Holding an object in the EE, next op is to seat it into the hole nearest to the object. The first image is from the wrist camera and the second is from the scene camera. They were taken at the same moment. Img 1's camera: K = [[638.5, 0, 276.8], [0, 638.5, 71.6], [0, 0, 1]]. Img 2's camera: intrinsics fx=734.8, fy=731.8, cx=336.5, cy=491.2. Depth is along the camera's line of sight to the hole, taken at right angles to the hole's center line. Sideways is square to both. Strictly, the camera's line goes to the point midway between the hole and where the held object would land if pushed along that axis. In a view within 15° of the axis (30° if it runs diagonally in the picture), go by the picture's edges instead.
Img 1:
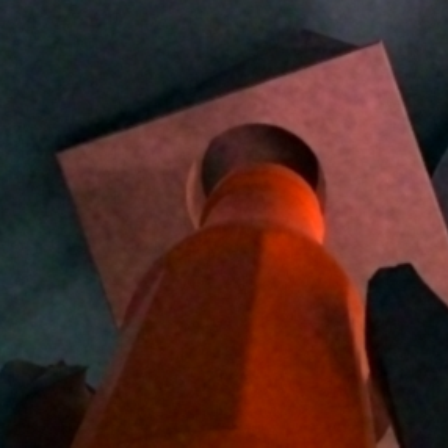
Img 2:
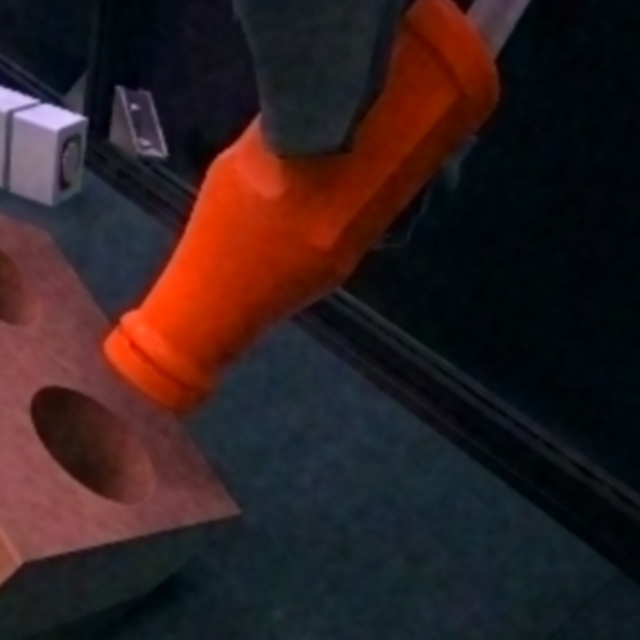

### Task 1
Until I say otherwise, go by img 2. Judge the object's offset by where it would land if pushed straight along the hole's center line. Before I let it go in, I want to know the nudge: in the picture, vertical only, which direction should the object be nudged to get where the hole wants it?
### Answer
Down
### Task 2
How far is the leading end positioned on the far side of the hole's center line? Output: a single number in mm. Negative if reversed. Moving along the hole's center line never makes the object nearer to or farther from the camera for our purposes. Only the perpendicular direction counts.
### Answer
-0.7
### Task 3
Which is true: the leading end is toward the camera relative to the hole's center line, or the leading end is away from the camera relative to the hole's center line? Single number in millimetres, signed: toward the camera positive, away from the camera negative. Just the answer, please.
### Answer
+0.7
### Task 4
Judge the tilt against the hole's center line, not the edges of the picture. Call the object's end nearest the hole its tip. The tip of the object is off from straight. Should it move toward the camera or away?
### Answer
away
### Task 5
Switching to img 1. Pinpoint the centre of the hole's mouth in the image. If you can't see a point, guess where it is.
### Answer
[256, 193]
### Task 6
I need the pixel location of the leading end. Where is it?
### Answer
[263, 215]
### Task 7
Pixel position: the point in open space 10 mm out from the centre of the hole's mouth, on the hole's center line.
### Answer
[254, 203]
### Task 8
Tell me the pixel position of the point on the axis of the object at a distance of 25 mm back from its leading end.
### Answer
[252, 288]
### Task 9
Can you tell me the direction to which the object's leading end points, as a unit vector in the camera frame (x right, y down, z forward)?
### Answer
[0.04, -0.18, 0.98]
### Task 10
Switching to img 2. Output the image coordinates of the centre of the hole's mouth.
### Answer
[96, 444]
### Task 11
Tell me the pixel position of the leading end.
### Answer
[148, 381]
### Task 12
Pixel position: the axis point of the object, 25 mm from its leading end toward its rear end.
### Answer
[238, 275]
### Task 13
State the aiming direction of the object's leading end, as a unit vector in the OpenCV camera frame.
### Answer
[-0.67, 0.71, 0.19]
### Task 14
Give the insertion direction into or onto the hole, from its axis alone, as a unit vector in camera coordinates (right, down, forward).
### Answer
[-0.75, 0.59, 0.31]
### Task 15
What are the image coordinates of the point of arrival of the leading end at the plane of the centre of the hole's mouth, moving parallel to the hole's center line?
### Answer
[88, 439]
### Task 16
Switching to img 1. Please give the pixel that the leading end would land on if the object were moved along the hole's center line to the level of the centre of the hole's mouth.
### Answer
[265, 196]
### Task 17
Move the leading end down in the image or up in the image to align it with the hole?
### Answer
Up
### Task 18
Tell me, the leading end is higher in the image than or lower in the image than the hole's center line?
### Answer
Lower
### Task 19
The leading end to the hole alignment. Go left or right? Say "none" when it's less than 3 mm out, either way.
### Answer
none
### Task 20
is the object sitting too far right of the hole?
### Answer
yes
